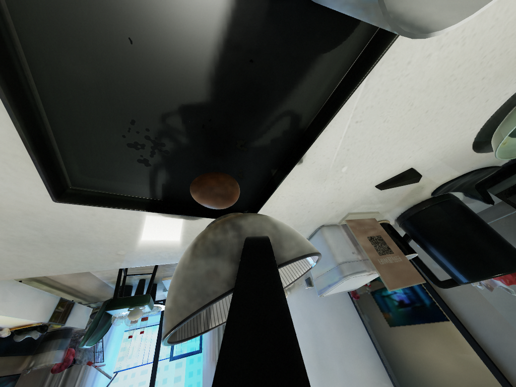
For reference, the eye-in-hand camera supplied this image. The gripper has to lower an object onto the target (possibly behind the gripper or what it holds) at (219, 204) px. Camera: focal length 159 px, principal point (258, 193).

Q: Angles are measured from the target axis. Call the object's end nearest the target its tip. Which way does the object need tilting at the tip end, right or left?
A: Right

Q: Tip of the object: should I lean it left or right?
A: Right.

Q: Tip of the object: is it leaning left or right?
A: Left.

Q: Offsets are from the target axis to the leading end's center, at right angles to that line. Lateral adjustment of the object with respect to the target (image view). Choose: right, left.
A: Left
